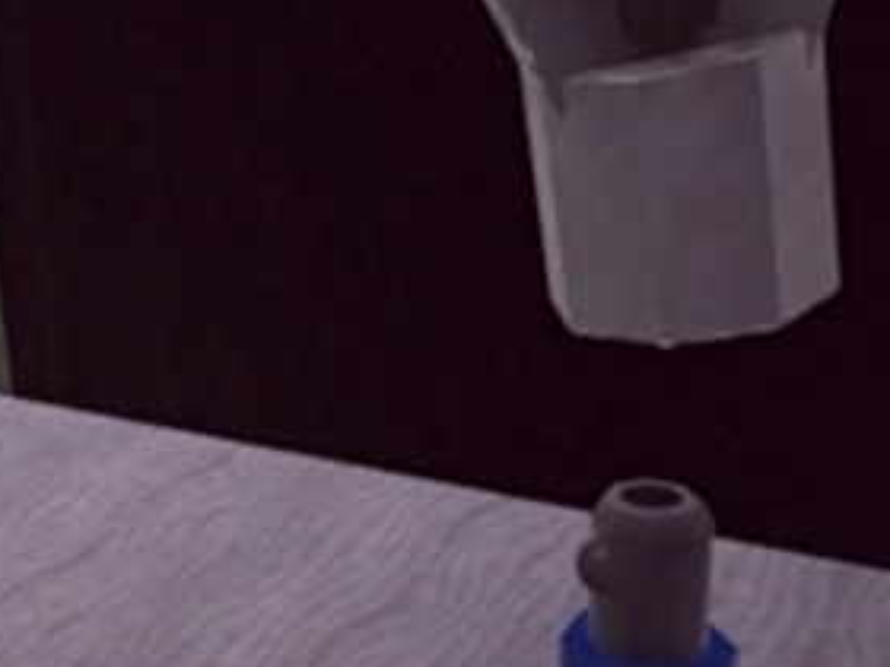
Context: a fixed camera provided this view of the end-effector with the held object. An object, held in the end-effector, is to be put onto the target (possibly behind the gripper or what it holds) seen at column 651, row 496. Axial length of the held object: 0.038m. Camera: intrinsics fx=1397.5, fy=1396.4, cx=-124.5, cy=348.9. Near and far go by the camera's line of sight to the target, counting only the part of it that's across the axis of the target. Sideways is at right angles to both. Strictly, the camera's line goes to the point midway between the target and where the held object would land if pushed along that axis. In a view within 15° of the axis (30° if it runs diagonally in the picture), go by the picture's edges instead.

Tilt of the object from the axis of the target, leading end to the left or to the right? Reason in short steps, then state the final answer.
Leading end at (687, 296)
10 mm back along its center line: (673, 158)
If it were straight, that would be at (692, 155)
The difference has a component of 19.2 px to the left
At about 17.27 px/mm, that's 19.2 / 17.27 = 1.1 mm
Its tail end leans asin(1.1 / 10) = 6° that way, so its leading end points to the right
Answer: right
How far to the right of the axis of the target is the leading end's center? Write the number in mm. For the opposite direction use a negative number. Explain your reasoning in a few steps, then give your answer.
Leading end at (687, 296), target at (651, 496)
Gap along the axis ≈ 19.1 mm
Pushed straight on, it lands at (679, 541)
Its miss has a component of 28.9 px to the right
Scale that way ≈ 15.14 px/mm
Offset = 28.9 / 15.14 = 1.9 mm
Answer: 1.9
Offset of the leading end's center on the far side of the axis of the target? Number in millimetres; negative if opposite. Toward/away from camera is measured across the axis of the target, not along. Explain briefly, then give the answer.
Leading end at (687, 296), target at (651, 496)
Gap along the axis ≈ 19.1 mm
Pushed straight on, it lands at (679, 541)
Its miss has a component of 43.0 px nearer to the camera
Scale that way ≈ 6.08 px/mm
Offset = 43.0 / 6.08 = 7.1 mm
Answer: -7.1
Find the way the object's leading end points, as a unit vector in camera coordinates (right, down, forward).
[0.27, 0.91, 0.30]
